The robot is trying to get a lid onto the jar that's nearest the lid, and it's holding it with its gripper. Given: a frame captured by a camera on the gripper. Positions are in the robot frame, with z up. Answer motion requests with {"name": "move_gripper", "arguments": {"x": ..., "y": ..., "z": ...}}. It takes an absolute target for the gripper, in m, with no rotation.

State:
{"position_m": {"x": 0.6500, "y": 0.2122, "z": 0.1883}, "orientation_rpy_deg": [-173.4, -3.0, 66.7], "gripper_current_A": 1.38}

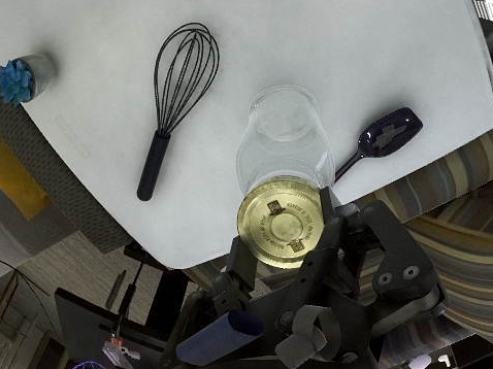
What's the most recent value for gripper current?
1.38 A
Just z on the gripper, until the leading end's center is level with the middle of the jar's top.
{"name": "move_gripper", "arguments": {"x": 0.6500, "y": 0.2122, "z": 0.1698}}
